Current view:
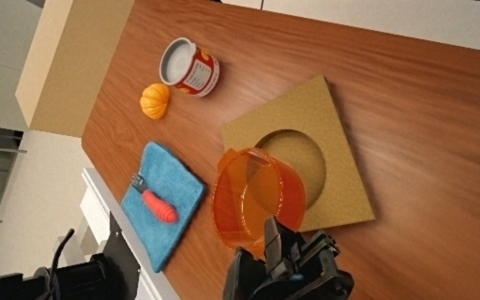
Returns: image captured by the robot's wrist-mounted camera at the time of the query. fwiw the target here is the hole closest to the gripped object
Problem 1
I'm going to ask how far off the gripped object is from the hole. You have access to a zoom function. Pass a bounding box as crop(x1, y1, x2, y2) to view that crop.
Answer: crop(140, 10, 430, 300)
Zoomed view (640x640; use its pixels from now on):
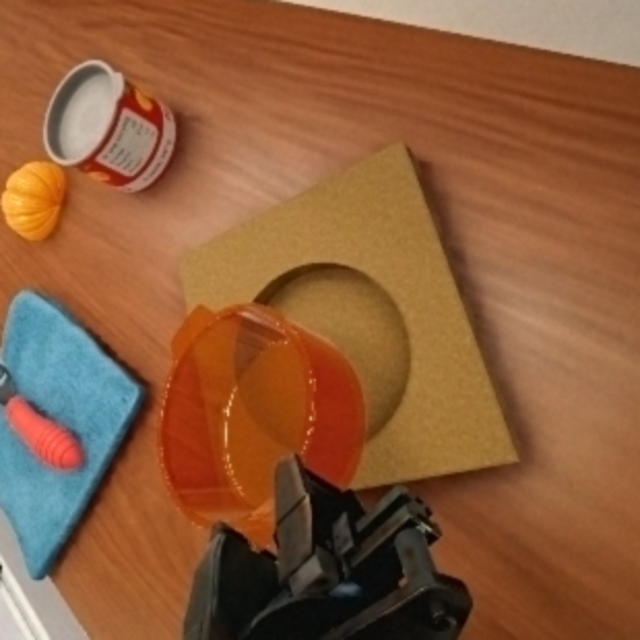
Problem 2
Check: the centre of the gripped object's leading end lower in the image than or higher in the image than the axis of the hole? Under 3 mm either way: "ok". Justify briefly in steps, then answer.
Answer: Leading end at (287, 425), hole at (313, 356)
Gap along the axis ≈ 13.1 mm
Pushed straight in, it lands at (301, 424)
Its miss has a component of 68.6 px down in the image
Scale that way ≈ 2.23 px/mm
Offset = 68.6 / 2.23 = 30.8 mm
Answer: lower
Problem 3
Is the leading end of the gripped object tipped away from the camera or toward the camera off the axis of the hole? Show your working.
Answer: Leading end at (287, 425)
30 mm back along its center line: (237, 413)
If it were straight, that would be at (250, 427)
The difference has a component of 14.6 px away from the camera
At about 2.15 px/mm, that's 14.6 / 2.15 = 6.8 mm
Its rear end leans asin(6.8 / 30) = 13° that way, so its leading end points toward the camera
Answer: toward
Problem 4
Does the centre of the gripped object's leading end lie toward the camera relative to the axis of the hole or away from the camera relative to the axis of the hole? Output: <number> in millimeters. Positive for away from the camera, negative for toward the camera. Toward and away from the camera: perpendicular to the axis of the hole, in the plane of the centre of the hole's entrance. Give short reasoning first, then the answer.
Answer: Leading end at (287, 425), hole at (313, 356)
Gap along the axis ≈ 13.1 mm
Pushed straight in, it lands at (301, 424)
Its miss has a component of 9.5 px away from the camera
Scale that way ≈ 2.0 px/mm
Offset = 9.5 / 2.0 = 4.8 mm
Answer: +4.8
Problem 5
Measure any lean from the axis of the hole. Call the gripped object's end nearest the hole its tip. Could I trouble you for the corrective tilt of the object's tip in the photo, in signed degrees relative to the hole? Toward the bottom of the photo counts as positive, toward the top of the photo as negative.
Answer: -9°
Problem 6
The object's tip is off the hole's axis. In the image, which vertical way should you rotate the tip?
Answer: Up
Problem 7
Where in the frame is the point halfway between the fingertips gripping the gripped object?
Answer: (277, 509)
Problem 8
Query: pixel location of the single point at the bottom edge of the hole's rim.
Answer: (309, 455)
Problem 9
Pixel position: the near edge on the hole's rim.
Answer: (411, 358)
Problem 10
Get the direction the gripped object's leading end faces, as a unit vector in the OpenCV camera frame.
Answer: [0.73, 0.29, 0.62]
